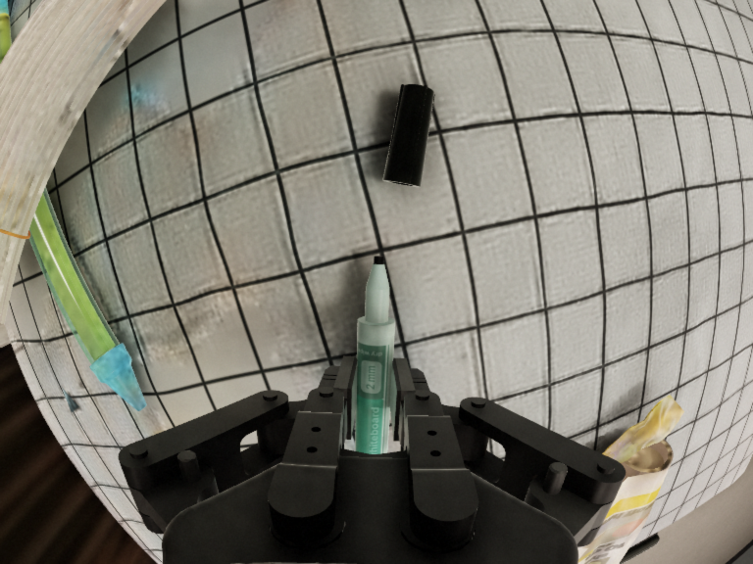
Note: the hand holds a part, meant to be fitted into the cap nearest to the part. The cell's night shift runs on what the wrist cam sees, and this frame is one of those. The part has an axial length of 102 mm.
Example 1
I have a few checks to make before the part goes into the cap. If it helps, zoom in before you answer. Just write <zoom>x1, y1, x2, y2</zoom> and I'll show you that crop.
<zoom>260, 90, 490, 320</zoom>
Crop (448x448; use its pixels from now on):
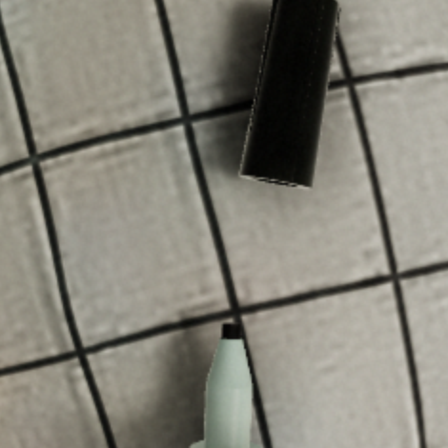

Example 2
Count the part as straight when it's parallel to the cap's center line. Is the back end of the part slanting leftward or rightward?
It slants rightward.

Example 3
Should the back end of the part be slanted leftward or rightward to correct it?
It should be slanted leftward.

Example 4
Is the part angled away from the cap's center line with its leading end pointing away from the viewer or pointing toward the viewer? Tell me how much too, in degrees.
away, 4 degrees

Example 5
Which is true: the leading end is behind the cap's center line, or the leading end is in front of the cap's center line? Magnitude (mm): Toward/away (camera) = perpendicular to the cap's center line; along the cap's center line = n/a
Unclear from this view: probably between 7.0 mm in front and 20.0 mm behind. I'd look again from closer, or from another side.

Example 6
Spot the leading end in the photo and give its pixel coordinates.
(231, 323)

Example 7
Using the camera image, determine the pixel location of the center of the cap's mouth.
(275, 182)

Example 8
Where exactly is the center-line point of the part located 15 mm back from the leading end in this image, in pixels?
(228, 393)

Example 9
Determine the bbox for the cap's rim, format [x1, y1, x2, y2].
[252, 178, 299, 187]

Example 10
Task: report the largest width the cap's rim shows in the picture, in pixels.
48 px

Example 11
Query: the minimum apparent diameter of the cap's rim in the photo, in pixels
3 px

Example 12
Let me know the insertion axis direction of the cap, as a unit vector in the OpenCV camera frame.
[0.17, -0.96, -0.23]

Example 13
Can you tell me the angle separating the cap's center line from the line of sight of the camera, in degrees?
87 degrees

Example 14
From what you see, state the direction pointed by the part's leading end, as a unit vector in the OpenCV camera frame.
[0.04, -0.99, -0.16]

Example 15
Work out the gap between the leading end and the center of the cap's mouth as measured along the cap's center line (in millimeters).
31.0 mm

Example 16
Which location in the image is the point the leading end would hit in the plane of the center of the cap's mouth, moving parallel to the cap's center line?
(257, 178)
